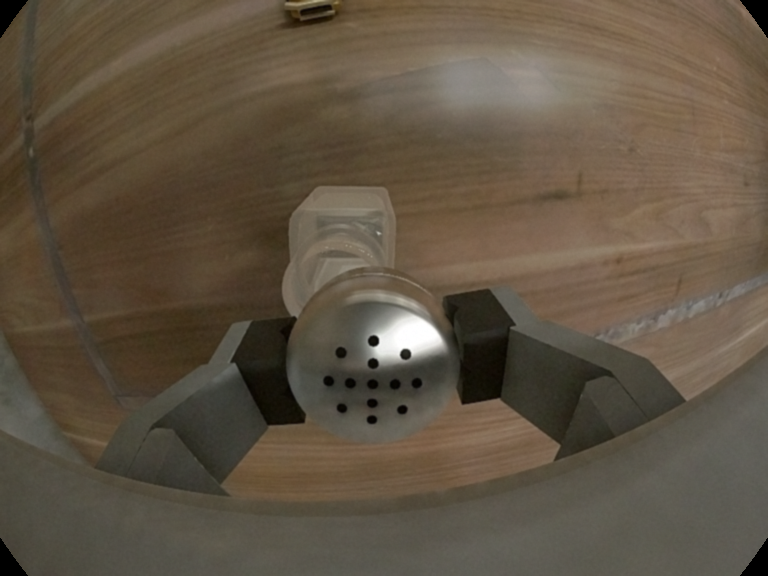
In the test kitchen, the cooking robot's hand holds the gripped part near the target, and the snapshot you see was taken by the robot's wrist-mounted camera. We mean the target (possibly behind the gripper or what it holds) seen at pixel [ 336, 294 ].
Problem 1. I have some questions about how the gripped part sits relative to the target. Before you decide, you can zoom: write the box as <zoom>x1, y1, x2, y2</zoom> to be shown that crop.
<zoom>160, 180, 480, 500</zoom>
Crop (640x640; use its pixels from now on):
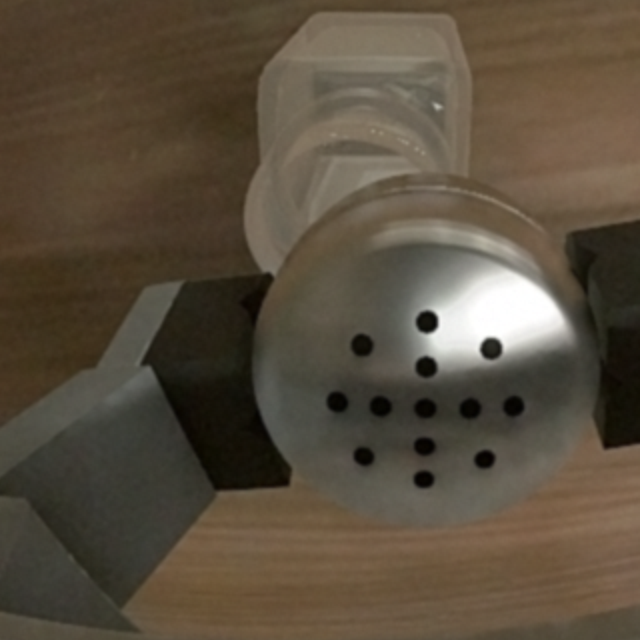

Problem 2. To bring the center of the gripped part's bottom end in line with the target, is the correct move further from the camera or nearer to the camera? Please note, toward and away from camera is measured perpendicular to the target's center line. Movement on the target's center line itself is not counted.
nearer

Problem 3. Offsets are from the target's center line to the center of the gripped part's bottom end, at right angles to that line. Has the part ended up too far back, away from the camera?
Yes

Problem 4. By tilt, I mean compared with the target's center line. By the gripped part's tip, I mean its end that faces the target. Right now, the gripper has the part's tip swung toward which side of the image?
Right

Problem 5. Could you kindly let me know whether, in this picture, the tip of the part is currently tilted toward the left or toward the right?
The tip is tilted toward the right.

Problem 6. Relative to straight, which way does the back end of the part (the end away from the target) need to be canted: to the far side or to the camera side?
Far side

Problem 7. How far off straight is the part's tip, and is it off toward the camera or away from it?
15°, away from the camera

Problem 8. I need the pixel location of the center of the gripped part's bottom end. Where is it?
[427, 318]

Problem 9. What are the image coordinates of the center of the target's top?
[352, 229]

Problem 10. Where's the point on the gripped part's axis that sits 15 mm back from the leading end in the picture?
[426, 371]

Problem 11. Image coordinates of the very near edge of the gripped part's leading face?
[441, 172]

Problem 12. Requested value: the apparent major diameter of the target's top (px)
220 px

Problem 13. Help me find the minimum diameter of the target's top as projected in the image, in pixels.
199 px

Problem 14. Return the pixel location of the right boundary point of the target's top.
[463, 236]

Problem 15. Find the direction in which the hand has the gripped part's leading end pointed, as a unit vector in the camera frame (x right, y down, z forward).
[-0.02, -0.16, 0.99]

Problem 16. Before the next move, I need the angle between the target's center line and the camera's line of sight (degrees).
26°

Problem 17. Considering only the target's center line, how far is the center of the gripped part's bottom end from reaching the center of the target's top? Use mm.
18.1 mm

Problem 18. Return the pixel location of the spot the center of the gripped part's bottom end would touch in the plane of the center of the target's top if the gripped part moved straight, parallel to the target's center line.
[423, 245]
